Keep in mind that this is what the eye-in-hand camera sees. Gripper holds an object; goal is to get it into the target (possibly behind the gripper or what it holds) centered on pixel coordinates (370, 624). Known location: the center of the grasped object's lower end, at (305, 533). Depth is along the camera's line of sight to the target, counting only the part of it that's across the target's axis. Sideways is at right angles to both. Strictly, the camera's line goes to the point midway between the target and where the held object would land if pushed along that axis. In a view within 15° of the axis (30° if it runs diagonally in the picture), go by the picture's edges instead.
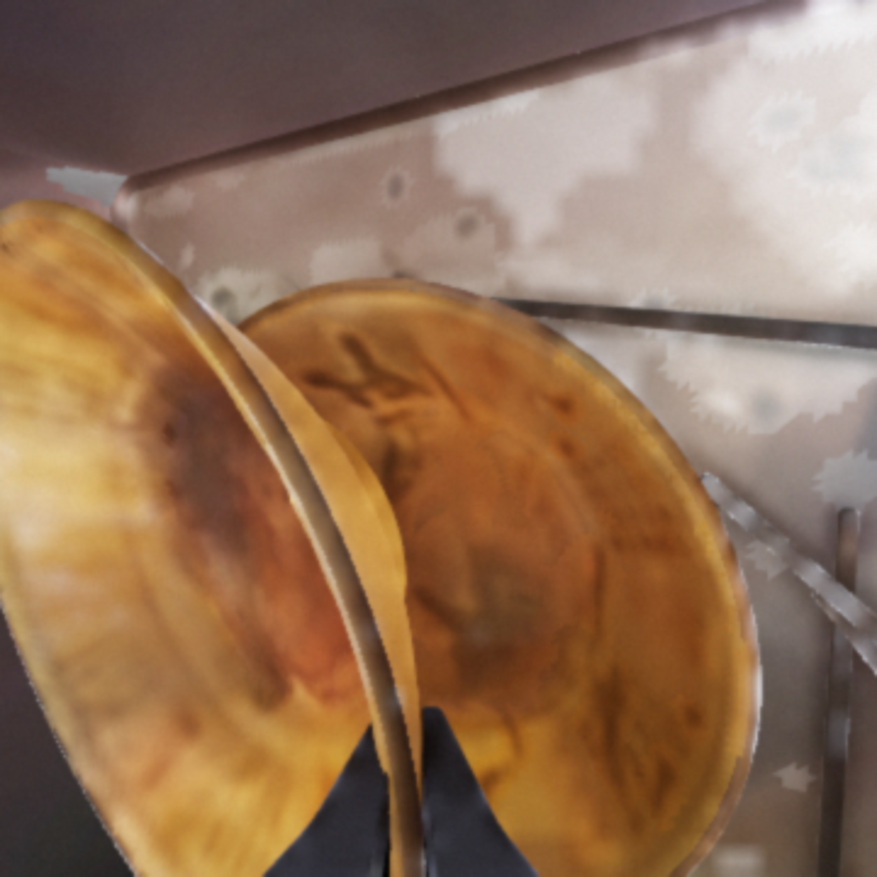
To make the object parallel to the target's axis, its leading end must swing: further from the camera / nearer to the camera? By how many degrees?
Further, 13°
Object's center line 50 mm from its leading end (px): (138, 612)
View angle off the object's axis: 55°
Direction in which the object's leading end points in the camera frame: [0.63, -0.24, 0.74]
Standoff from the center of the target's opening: 11.4 mm
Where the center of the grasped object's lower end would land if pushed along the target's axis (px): (328, 522)
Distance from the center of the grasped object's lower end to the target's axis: 33.8 mm
